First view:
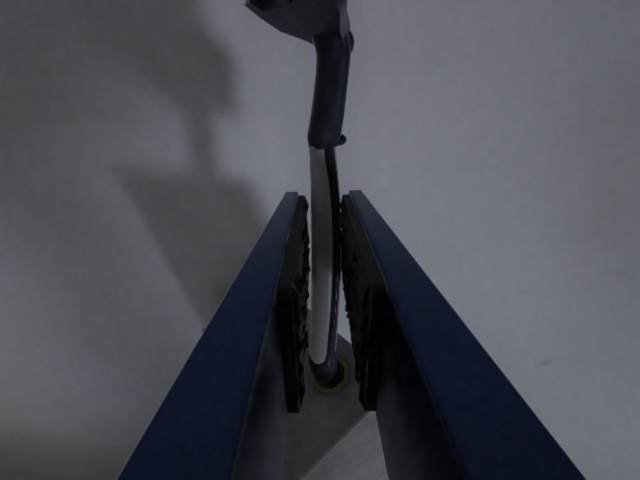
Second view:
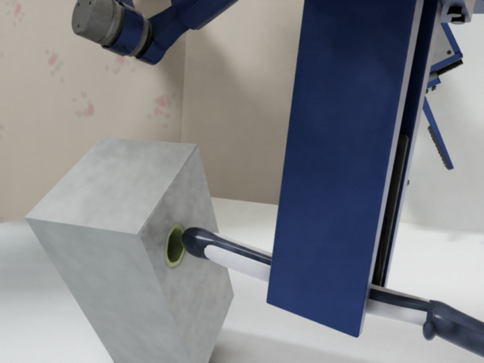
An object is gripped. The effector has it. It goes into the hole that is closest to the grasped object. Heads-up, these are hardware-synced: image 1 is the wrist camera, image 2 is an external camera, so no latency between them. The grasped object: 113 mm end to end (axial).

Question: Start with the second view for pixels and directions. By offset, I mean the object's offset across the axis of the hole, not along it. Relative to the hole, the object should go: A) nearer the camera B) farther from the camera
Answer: A
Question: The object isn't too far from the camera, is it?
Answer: Yes, it is.
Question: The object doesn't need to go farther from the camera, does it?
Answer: No, it doesn't.
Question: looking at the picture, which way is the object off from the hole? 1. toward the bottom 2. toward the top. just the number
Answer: 2
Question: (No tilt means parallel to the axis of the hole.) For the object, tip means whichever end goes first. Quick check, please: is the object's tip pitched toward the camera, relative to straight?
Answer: No
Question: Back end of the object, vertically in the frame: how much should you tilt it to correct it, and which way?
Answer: 7°, up
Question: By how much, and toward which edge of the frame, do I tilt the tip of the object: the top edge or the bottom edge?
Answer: 7° toward the bottom edge
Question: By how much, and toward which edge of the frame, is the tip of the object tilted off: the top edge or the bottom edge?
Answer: 7° toward the top edge
